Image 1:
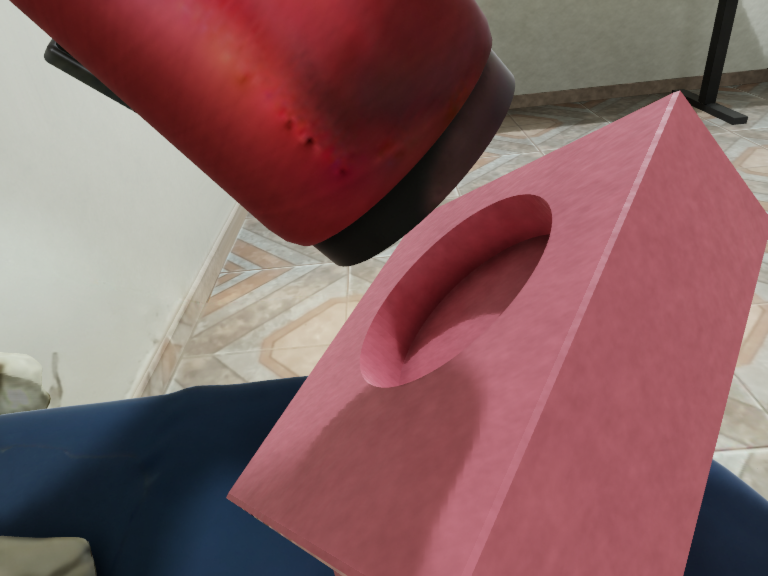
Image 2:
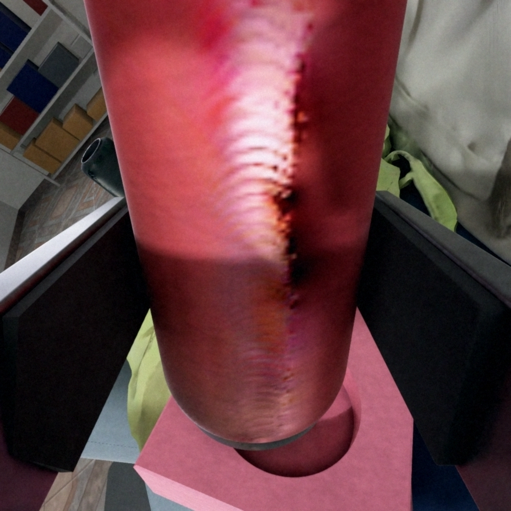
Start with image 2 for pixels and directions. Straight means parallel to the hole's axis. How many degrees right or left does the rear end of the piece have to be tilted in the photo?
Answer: 2° right.
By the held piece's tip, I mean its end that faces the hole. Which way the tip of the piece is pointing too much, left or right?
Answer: It points too much to the right.
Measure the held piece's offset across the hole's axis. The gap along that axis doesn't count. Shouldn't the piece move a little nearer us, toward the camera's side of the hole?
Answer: No
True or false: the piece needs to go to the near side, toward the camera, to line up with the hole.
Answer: False
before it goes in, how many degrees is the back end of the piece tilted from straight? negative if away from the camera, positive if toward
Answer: -5°
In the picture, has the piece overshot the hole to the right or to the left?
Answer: It has overshot to the left.
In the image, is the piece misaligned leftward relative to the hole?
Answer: Yes
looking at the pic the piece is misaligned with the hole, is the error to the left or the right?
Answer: to the left
